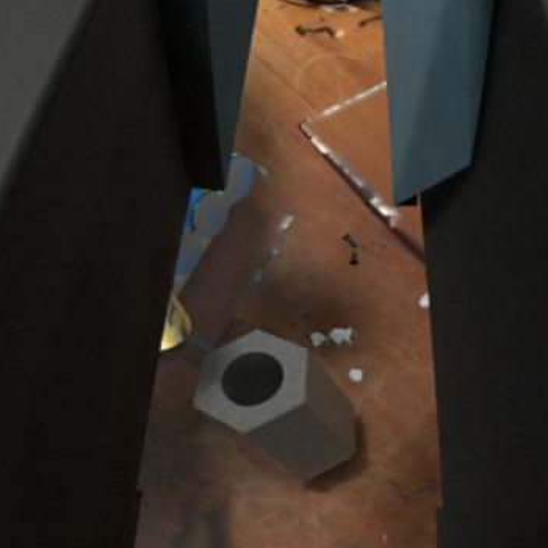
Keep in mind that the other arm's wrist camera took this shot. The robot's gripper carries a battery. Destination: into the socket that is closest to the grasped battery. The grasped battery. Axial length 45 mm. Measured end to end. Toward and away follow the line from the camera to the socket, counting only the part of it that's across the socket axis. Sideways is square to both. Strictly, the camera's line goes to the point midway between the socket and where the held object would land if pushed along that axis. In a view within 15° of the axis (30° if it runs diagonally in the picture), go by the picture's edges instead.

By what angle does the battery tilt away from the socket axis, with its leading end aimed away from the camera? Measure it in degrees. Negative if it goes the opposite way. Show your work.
If it were straight, the battery would be seen about 44° from end-on
It's seen about 52° from end-on
Its rear end leans 52 - 44 = 8° away from the camera, so its leading end points toward the camera
=> -8

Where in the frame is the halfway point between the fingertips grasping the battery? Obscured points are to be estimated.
(103, 209)

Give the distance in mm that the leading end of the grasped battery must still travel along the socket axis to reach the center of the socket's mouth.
28.2 mm

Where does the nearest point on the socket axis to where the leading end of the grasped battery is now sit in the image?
(204, 328)

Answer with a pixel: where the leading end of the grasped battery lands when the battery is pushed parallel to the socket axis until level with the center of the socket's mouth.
(213, 382)
